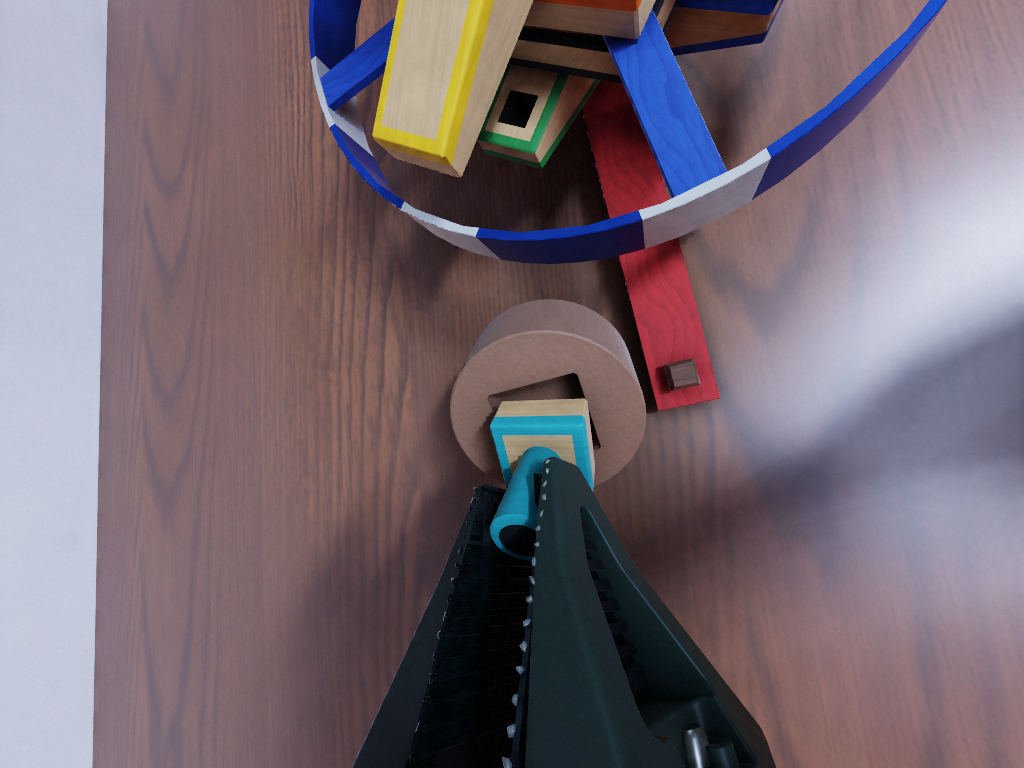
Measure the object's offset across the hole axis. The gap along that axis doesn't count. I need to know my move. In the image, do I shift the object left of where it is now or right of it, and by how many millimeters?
Left of it, 1.9 mm
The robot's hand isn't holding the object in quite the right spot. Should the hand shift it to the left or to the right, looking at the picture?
It should shift it to the left.
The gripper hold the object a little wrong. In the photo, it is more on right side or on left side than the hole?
Right side
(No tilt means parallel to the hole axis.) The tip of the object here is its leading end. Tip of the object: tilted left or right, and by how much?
Right by 6.5°
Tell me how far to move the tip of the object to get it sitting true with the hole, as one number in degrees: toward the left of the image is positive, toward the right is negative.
6.5°
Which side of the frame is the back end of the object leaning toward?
Left
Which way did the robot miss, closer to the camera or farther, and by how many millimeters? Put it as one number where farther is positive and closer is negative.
+0.8 mm
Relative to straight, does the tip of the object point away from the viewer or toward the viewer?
toward
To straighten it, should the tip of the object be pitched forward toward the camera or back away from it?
The tip should be pitched back away from the camera.
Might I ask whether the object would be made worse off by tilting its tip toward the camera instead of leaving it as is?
Yes
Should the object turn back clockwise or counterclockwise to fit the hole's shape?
counterclockwise
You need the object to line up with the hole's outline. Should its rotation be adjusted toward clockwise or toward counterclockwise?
It should be adjusted toward counterclockwise.
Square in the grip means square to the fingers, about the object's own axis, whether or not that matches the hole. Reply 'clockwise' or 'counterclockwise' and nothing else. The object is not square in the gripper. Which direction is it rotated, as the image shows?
clockwise
